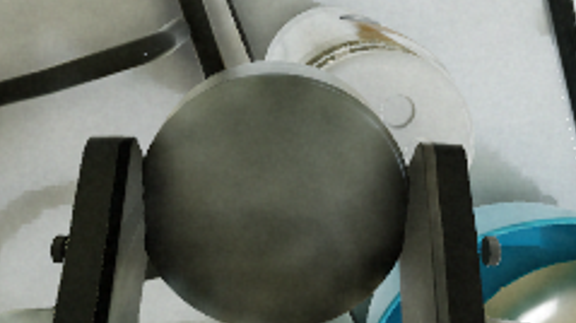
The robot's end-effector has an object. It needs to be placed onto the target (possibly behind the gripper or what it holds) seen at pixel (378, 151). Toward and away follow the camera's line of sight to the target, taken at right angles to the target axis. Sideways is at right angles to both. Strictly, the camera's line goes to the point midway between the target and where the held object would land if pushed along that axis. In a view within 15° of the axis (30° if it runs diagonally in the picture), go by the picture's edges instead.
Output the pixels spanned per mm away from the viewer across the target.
4.8
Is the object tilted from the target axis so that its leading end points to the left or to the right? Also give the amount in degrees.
Right, 1°
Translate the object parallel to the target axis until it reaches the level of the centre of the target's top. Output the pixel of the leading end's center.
(271, 163)
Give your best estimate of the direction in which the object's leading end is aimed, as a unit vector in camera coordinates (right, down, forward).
[0.01, -0.33, 0.94]
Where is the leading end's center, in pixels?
(272, 185)
